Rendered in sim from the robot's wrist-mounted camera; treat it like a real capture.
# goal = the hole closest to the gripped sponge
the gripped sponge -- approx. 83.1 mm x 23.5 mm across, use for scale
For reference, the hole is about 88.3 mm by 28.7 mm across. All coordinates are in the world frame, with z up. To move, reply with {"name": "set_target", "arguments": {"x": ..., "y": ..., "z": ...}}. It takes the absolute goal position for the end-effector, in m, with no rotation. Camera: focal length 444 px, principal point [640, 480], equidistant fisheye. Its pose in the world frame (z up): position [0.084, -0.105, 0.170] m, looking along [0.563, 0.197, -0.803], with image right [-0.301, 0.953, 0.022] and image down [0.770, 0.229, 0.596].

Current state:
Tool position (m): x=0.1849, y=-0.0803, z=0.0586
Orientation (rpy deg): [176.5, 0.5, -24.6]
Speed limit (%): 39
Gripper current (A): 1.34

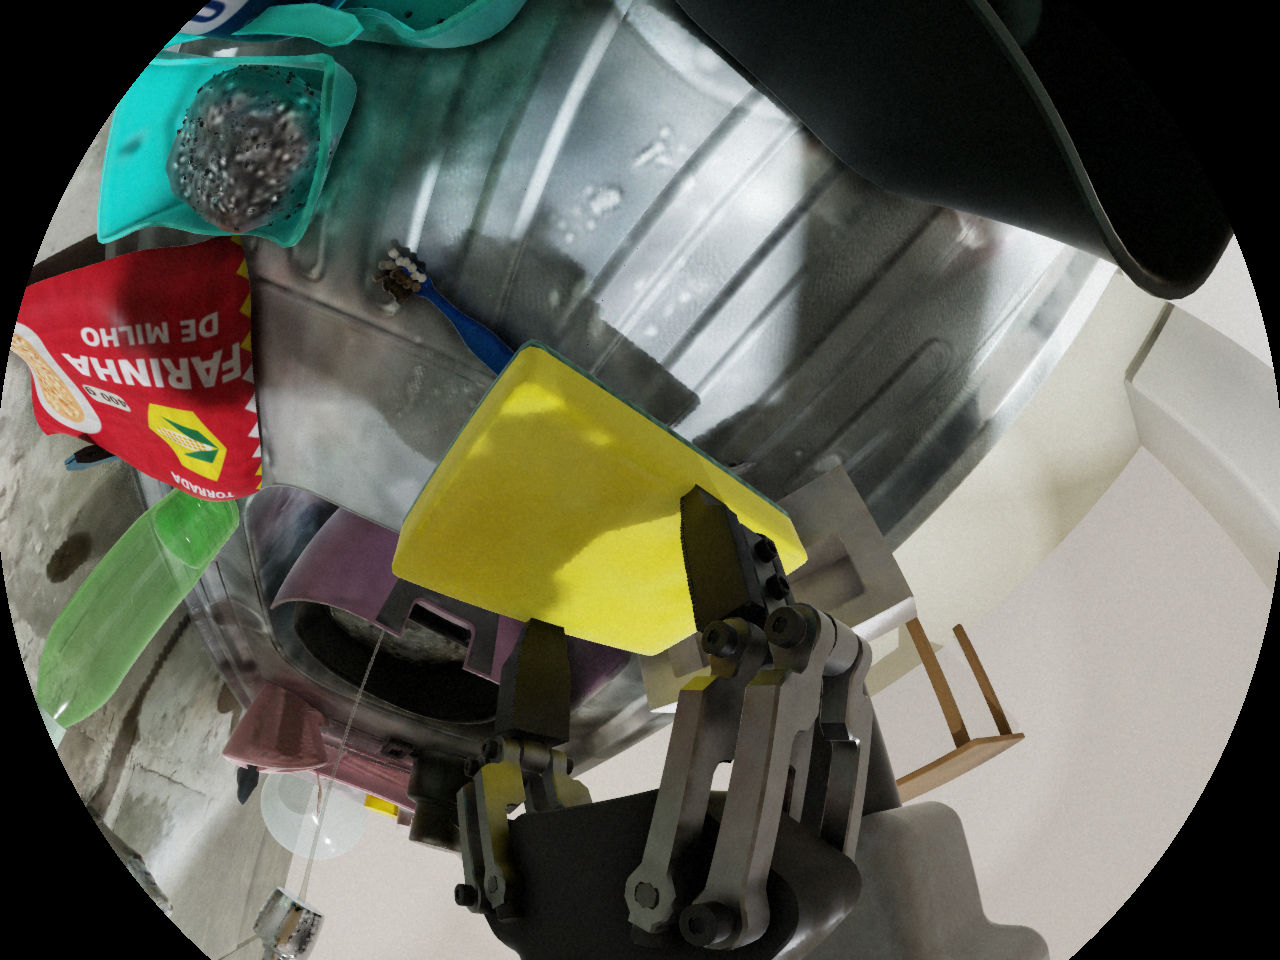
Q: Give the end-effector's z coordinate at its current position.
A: 0.0586 m

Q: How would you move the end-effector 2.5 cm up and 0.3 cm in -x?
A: {"name": "set_target", "arguments": {"x": 0.1819, "y": -0.0803, "z": 0.0836}}
